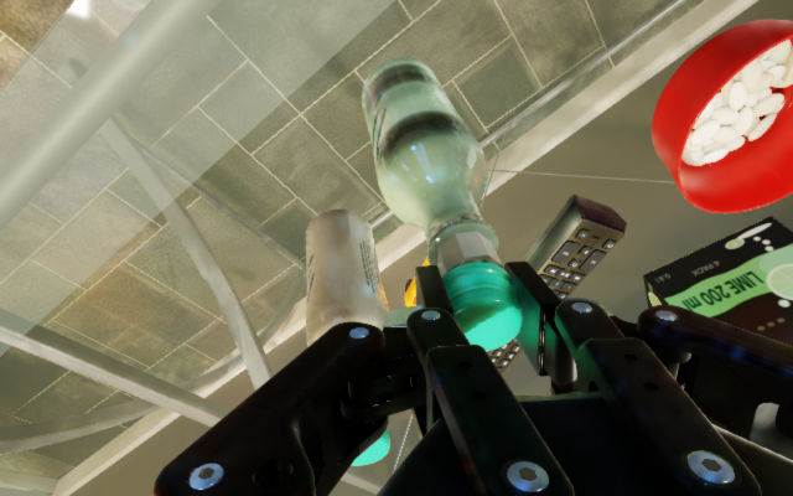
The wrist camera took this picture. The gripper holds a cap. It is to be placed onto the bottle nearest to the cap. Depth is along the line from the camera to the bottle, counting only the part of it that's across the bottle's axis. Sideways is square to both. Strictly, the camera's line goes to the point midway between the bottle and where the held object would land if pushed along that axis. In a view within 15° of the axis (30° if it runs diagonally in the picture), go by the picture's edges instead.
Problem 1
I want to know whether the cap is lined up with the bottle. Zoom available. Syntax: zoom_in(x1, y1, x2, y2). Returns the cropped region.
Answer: zoom_in(420, 260, 560, 400)
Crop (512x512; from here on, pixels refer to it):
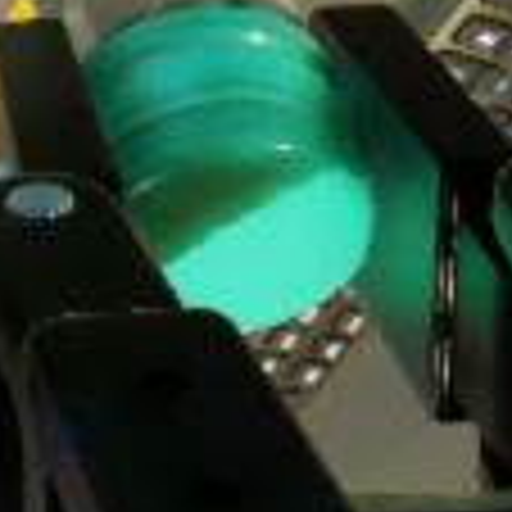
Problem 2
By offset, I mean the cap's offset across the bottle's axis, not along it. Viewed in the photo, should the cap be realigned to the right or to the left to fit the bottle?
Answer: Right
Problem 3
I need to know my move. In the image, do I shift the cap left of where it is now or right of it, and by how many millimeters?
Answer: Right of it, 1.8 mm
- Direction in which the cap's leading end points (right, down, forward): [-0.06, -0.65, 0.76]
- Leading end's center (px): (194, 108)
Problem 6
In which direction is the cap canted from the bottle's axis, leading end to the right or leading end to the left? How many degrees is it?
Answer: 6° right
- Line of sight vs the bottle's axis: 46°
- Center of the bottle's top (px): (197, 64)
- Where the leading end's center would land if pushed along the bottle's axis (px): (179, 70)
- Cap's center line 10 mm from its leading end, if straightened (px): (225, 187)
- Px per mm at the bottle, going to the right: 10.8
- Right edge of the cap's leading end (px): (333, 66)
